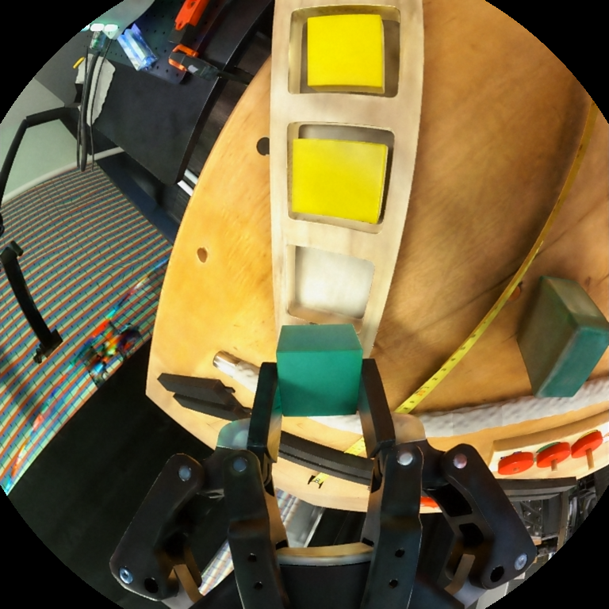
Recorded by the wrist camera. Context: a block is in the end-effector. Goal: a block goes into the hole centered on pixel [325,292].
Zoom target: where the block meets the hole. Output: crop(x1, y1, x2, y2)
crop(160, 190, 450, 480)
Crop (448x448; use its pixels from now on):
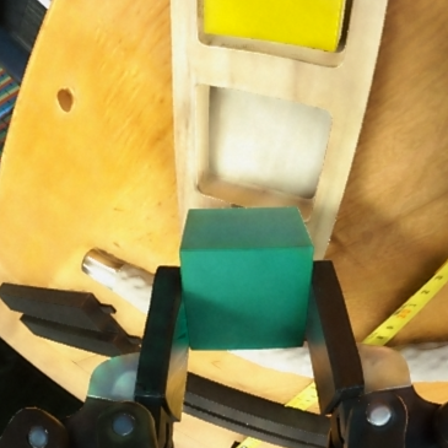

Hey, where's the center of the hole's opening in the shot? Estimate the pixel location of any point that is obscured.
[256, 157]

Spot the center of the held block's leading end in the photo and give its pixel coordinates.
[243, 257]

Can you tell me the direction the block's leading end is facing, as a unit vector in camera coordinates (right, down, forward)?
[0.01, -0.34, 0.94]

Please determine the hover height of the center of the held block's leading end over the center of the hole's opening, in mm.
14 mm

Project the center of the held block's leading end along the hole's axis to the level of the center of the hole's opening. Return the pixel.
[257, 227]

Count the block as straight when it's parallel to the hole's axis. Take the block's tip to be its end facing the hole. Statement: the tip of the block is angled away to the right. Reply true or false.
false

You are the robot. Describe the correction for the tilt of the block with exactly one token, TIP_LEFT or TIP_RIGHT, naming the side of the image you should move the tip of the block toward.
TIP_RIGHT

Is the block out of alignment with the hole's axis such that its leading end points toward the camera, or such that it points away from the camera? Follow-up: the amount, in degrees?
away, 22.9 deg

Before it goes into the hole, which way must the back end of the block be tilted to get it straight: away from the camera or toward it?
The back end must be tilted 22.9° away from the camera.

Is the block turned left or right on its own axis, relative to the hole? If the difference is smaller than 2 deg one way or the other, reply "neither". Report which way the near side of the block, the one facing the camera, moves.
left

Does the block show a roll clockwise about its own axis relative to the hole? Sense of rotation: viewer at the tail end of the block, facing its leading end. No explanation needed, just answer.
no

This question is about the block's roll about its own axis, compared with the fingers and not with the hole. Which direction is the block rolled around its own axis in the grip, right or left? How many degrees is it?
right, 1.3 deg

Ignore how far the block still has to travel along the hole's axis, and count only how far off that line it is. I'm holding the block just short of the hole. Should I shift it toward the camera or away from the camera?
I should shift it toward the camera.

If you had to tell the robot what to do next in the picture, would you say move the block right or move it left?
I'd say move it left.
